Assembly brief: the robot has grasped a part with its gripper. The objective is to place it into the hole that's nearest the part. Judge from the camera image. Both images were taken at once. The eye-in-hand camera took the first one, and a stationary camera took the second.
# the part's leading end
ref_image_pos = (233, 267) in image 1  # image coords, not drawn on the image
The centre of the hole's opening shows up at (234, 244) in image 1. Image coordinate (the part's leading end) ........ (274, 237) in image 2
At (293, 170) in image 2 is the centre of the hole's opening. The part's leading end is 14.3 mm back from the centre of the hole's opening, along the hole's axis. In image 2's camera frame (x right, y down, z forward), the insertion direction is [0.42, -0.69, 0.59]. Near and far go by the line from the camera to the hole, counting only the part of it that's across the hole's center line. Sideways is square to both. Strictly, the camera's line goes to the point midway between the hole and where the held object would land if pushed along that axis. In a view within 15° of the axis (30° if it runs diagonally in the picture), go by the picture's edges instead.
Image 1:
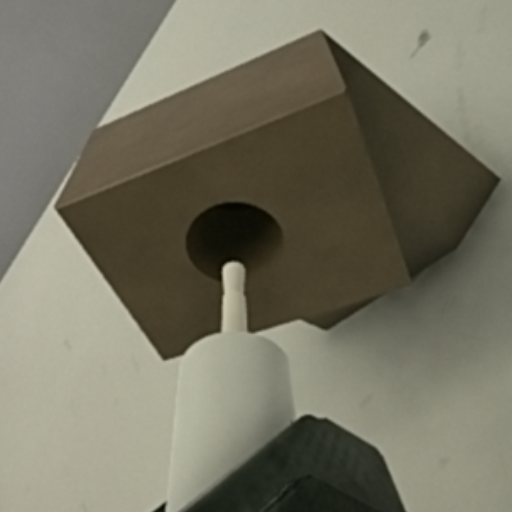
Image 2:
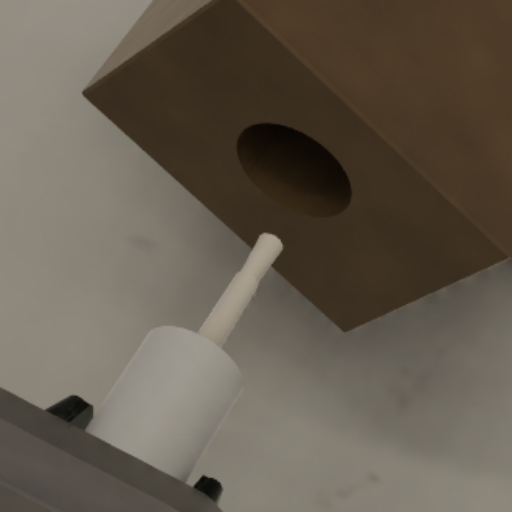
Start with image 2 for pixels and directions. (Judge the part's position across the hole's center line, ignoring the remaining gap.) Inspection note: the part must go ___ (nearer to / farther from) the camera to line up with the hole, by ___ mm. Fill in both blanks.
Farther from, 4 mm
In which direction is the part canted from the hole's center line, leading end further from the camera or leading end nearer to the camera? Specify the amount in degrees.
0°
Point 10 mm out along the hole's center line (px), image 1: (234, 275)
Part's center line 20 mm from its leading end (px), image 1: (234, 348)
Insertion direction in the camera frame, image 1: [0.03, -0.58, 0.81]
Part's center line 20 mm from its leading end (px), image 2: (210, 337)
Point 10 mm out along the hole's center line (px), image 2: (262, 216)
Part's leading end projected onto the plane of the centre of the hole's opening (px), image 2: (319, 170)
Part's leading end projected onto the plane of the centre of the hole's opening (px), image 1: (234, 223)
